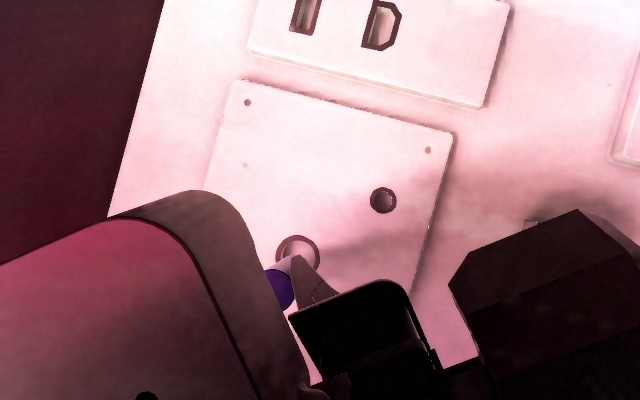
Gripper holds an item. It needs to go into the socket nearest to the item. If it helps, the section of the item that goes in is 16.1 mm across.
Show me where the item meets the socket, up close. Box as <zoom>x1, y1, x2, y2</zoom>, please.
<zoom>260, 220, 360, 320</zoom>
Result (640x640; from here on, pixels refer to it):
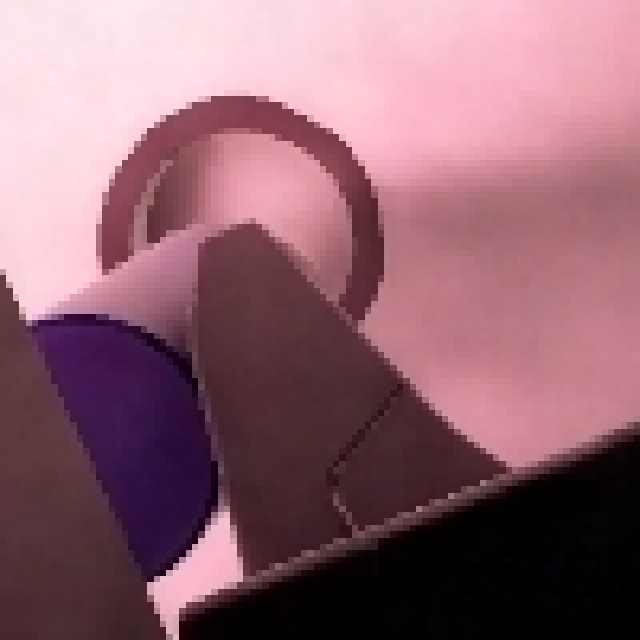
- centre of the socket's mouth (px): [241, 244]
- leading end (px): [224, 335]
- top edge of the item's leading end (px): [224, 221]
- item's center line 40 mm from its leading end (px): [110, 427]
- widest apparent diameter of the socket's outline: 227 px
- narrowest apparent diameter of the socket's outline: 220 px
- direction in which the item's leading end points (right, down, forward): [0.12, 0.00, 0.99]

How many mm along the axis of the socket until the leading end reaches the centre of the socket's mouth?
Unclear from nearly end-on: roughly 0 to 24 mm. A look from the side would help.
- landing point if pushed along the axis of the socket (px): [258, 304]
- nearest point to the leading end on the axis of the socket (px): [206, 270]

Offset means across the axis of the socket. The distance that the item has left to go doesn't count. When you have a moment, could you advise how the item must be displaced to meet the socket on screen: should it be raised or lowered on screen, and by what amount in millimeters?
Raised, 4.6 mm

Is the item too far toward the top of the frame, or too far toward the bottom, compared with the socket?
Too far toward the bottom

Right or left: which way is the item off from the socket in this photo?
It's off to the right.

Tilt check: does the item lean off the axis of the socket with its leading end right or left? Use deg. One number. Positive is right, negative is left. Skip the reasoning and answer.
+1

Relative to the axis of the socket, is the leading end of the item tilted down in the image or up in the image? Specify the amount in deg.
0°
